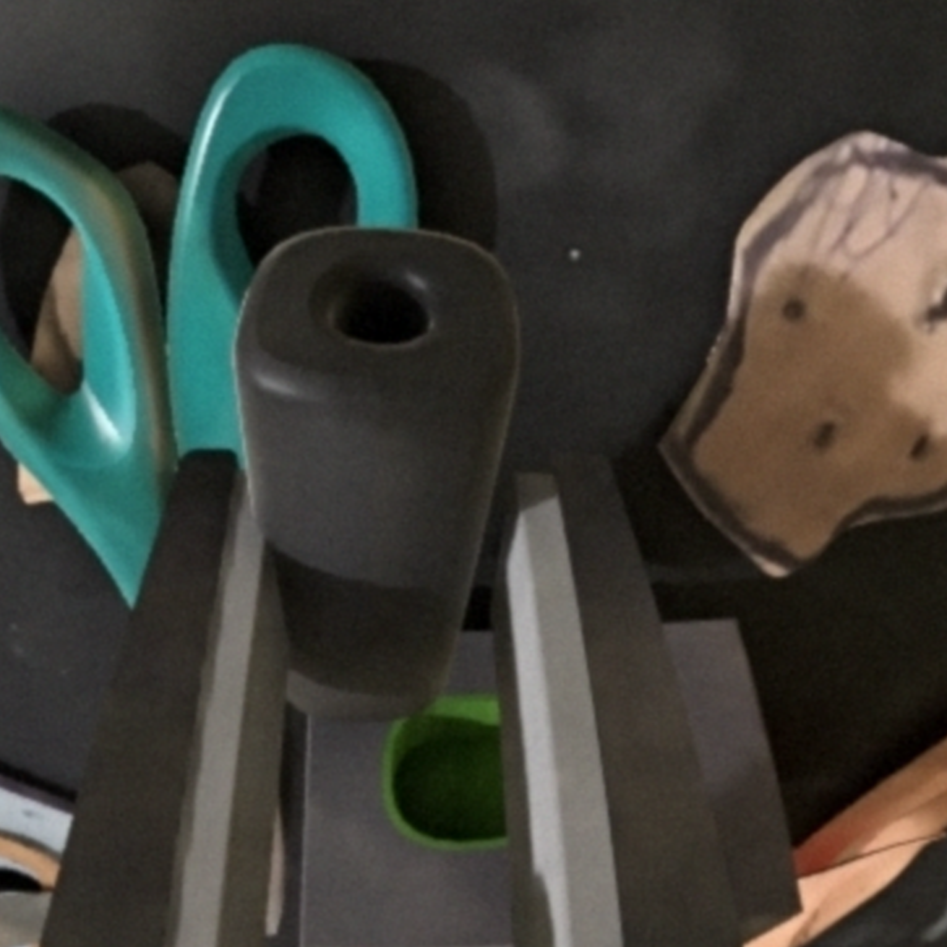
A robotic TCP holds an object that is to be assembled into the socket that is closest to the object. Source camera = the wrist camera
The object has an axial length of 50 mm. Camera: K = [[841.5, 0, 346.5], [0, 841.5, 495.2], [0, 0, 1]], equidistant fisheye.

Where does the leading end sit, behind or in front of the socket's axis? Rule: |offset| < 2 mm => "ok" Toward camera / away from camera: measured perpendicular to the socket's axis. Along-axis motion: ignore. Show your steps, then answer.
Leading end at (363, 650), socket at (475, 768)
Gap along the axis ≈ 16.9 mm
Pushed straight in, it lands at (368, 718)
Its miss has a component of 44.1 px away from the viewer
Scale that way ≈ 7.45 px/mm
Offset = 44.1 / 7.45 = 5.9 mm
Answer: Behind
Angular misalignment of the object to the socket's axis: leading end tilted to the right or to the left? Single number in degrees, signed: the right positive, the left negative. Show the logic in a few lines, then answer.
Leading end at (363, 650)
30 mm back along its center line: (376, 485)
If it were straight, that would be at (350, 455)
The difference has a component of 28.9 px to the right
At about 12.93 px/mm, that's 28.9 / 12.93 = 2.2 mm
Its tail end leans asin(2.2 / 30) = 4° that way, so its leading end points to the left
Answer: -4
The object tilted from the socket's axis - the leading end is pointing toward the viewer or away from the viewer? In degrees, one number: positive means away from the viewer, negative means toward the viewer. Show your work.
Leading end at (363, 650)
30 mm back along its center line: (376, 485)
If it were straight, that would be at (350, 455)
The difference has a component of 27.3 px toward the viewer
At about 9.63 px/mm, that's 27.3 / 9.63 = 2.8 mm
Its tail end leans asin(2.8 / 30) = 5° that way, so its leading end points away from the viewer
Answer: 5
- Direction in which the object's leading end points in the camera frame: [-0.02, 0.57, 0.82]
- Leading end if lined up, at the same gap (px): (488, 706)
